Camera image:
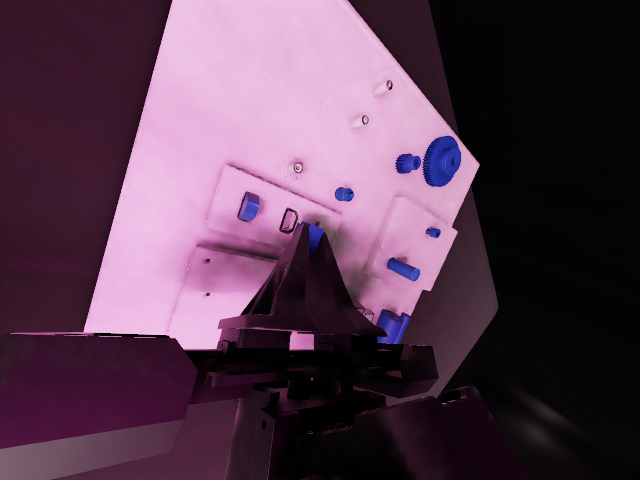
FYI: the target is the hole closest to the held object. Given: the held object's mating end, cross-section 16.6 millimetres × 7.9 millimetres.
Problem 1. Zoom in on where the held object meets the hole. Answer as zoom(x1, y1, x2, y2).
zoom(260, 180, 360, 280)
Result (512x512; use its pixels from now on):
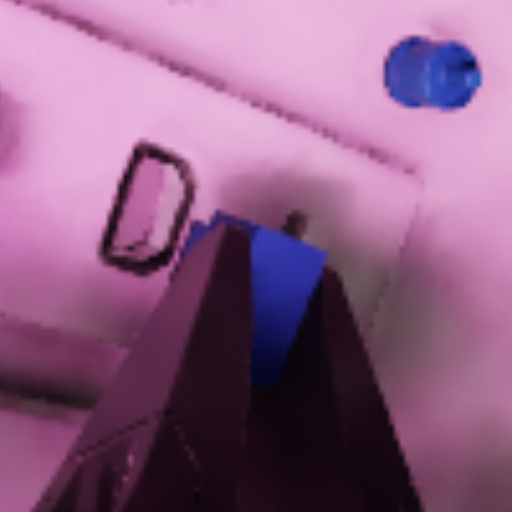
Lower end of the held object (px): [195, 273]
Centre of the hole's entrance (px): [150, 213]
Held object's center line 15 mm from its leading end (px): [233, 292]
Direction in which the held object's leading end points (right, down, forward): [-0.48, -0.22, 0.85]
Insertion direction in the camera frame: [-0.46, -0.27, 0.85]
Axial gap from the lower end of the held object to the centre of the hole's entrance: 19.4 mm
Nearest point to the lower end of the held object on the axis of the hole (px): [189, 235]
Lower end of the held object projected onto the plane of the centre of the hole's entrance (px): [156, 247]

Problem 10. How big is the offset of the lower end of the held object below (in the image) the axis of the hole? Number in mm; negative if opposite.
6.5

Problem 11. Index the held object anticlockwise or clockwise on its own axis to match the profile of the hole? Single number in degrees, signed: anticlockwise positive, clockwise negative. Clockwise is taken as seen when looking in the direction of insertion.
3

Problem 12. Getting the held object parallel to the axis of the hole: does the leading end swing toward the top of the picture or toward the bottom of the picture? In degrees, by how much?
3° up
